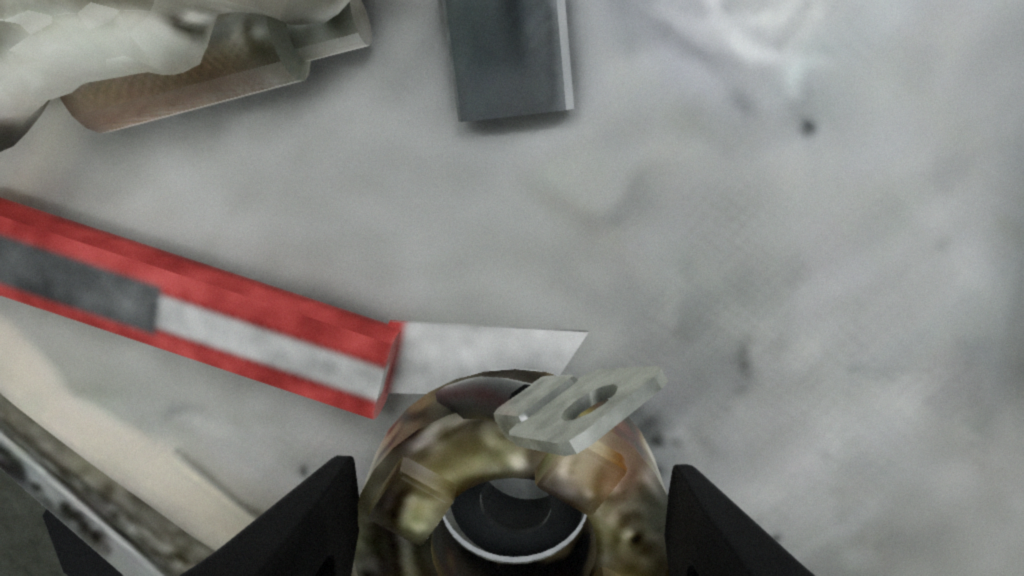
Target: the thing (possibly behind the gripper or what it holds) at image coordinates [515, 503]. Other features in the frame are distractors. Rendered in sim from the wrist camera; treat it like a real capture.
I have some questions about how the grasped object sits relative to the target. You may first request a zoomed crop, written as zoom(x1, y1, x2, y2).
zoom(330, 116, 790, 576)
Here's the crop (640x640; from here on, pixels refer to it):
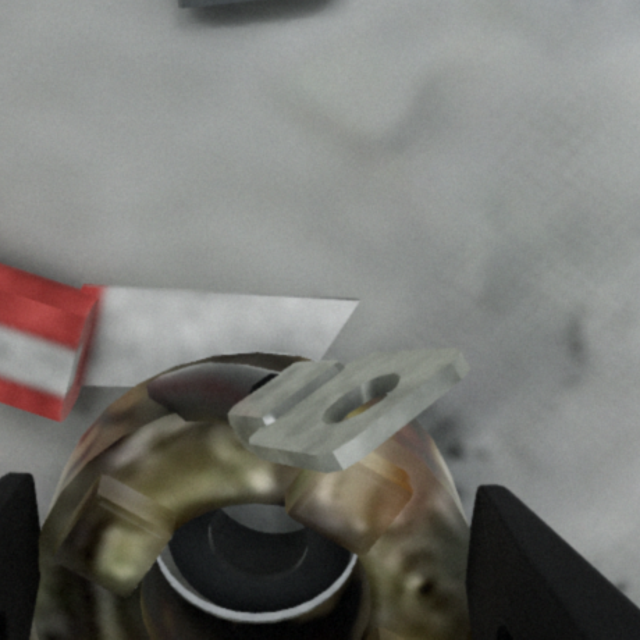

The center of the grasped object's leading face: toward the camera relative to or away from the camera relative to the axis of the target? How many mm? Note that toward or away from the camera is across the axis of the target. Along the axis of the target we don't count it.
Toward, 4.1 mm

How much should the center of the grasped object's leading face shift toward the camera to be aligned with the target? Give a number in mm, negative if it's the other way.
-4.1

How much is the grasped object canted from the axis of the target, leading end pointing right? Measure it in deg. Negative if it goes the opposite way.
-7

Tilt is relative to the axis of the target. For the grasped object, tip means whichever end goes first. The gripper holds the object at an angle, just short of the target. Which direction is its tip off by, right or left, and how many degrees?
Left, 7 degrees
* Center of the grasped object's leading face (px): (256, 527)
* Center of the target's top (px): (257, 539)
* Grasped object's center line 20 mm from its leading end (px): (255, 632)
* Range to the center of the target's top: 13.7 cm
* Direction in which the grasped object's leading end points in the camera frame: [0.01, -0.31, 0.95]
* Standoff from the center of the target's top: 3.3 mm
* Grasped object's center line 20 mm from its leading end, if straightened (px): (233, 629)
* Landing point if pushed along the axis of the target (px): (259, 513)
